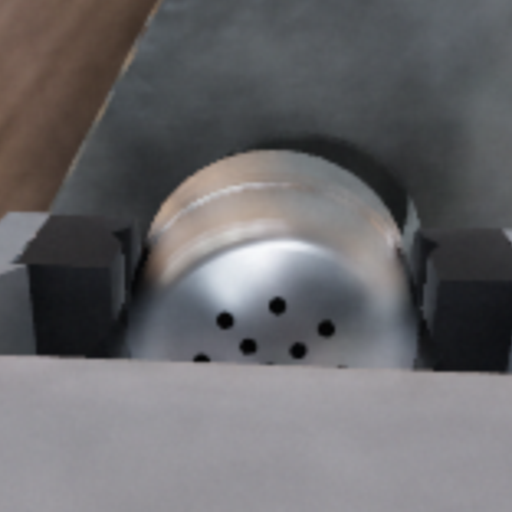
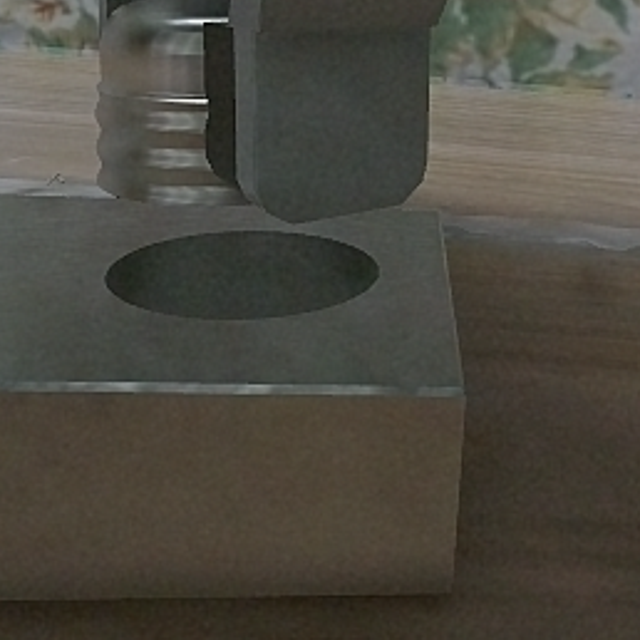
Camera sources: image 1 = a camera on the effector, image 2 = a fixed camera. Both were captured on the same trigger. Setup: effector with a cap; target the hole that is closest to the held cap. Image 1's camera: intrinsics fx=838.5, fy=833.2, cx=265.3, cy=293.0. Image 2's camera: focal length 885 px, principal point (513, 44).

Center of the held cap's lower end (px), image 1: (273, 277)
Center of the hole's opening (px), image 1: (299, 246)
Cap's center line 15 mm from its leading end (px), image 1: (272, 335)
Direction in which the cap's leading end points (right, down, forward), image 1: [0.02, -0.43, 0.90]
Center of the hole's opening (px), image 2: (247, 269)
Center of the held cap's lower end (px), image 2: (243, 168)
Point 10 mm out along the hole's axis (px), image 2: (251, 192)
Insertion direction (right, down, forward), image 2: [-0.07, 0.99, 0.07]
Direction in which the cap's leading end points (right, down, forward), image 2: [-0.02, 0.99, 0.10]
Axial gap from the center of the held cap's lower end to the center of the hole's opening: 14.1 mm
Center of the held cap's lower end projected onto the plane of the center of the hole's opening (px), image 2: (238, 280)
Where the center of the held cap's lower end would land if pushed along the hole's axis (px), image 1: (276, 230)
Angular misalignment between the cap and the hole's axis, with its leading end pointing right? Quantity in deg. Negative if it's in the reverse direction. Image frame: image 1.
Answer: -0.6
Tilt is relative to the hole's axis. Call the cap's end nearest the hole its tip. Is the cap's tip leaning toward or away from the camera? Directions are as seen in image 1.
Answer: It's leaning away from the camera.
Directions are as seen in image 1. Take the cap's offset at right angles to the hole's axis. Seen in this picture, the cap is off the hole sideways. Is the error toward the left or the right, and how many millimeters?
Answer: Toward the left, 3.3 mm
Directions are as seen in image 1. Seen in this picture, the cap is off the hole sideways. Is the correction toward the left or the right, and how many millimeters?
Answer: Toward the right, 3.3 mm
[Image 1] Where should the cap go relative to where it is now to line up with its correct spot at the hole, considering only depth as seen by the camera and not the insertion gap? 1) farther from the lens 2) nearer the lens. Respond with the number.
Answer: 1
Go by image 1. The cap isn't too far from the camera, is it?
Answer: No, it isn't.
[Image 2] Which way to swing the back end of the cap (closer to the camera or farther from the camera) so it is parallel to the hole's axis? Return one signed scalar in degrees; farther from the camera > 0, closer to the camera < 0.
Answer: 0.8
